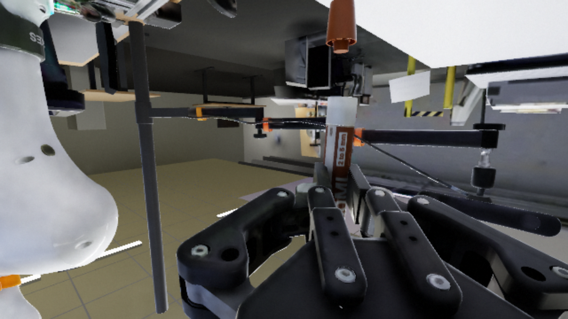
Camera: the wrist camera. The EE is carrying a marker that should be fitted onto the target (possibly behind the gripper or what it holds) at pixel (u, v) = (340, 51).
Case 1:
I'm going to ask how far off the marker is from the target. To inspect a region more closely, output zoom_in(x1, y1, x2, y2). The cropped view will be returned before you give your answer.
zoom_in(250, 10, 420, 180)
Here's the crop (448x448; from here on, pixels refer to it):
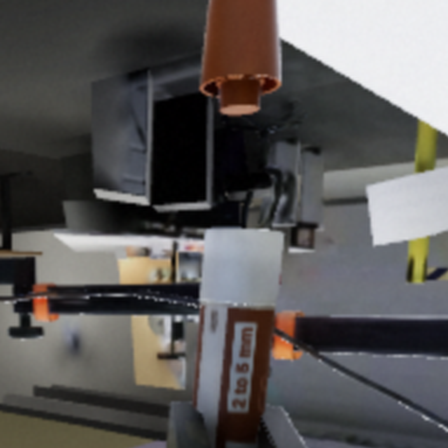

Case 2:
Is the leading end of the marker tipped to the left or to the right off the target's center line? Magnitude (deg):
right, 3.7°

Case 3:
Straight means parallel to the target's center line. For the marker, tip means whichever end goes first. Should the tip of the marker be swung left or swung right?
It should be swung left.

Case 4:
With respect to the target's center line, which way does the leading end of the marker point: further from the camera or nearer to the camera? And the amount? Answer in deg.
nearer, 1.0°

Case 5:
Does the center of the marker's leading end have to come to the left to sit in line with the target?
yes

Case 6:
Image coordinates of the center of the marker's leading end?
(244, 230)

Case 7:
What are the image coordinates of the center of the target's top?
(239, 110)

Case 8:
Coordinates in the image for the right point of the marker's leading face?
(284, 232)

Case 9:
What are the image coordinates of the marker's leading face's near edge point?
(244, 228)

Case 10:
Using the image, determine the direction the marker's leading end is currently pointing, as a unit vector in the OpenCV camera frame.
[0.05, -0.98, -0.19]

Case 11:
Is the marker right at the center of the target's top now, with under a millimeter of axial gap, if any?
no

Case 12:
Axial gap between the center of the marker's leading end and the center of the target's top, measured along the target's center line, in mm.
28 mm

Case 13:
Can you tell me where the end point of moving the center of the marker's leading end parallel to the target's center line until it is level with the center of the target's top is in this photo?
(248, 101)
